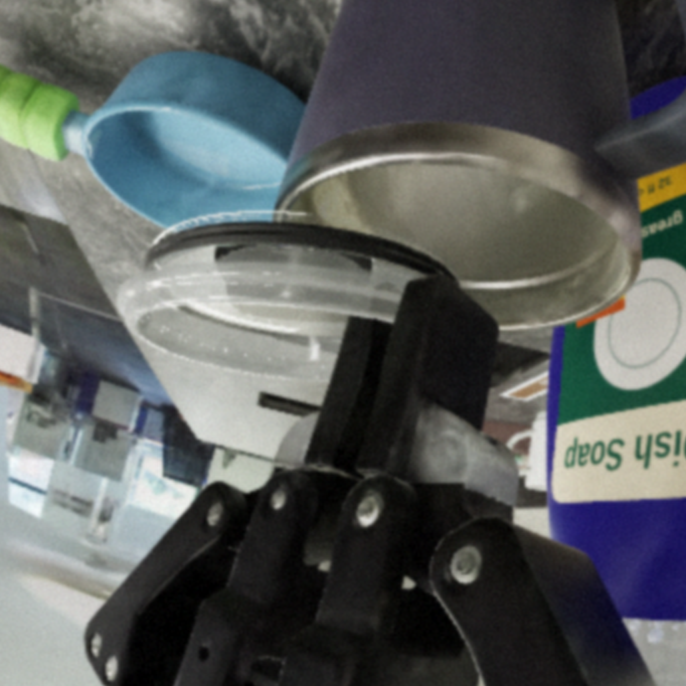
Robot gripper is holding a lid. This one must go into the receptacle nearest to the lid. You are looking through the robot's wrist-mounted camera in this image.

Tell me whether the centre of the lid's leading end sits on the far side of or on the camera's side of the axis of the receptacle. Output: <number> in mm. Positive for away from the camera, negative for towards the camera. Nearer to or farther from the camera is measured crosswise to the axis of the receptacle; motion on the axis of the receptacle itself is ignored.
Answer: +10.3

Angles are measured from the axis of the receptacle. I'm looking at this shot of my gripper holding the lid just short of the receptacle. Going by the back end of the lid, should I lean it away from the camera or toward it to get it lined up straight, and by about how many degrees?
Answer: Toward the camera, 4°

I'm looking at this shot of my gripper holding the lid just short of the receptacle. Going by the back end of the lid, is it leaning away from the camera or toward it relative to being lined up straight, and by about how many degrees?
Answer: Away from the camera, 4°

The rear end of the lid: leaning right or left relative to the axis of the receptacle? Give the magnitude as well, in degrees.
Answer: Right, 8 degrees

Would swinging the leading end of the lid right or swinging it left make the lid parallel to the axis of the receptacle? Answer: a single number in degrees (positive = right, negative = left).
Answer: +8

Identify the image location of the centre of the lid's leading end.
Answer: [302, 278]

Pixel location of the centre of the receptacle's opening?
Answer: [453, 268]

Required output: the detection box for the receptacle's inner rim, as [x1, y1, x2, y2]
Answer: [284, 166, 627, 329]

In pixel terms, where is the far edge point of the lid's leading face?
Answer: [307, 319]

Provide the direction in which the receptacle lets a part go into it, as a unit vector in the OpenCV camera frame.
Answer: [0.18, -0.86, 0.49]

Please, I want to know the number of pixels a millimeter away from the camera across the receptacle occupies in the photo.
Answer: 1.9

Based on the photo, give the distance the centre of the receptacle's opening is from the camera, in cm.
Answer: 14.4 cm

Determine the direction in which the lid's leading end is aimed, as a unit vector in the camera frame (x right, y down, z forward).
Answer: [0.05, -0.90, 0.43]

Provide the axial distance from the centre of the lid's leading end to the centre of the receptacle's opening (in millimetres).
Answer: 5.9 mm

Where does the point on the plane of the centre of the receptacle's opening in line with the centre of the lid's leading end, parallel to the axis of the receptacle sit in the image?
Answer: [307, 257]
